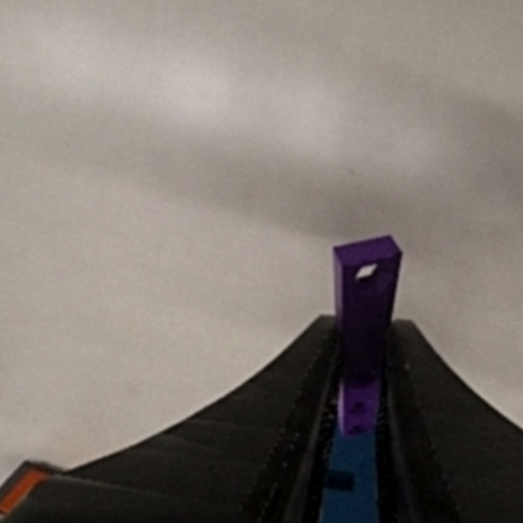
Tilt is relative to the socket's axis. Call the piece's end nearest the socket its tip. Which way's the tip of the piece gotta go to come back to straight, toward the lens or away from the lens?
Toward
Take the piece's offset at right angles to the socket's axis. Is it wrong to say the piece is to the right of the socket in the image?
No
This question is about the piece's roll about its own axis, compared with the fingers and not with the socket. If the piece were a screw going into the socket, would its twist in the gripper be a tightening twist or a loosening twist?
It would be a loosening twist of 22 degrees.
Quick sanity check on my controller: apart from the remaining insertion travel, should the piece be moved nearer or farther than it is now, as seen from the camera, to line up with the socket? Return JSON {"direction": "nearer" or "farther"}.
{"direction": "nearer"}
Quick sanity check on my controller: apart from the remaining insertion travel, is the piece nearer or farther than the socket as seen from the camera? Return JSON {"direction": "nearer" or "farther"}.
{"direction": "farther"}
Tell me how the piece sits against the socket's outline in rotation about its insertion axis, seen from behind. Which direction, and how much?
Counterclockwise, 24 degrees
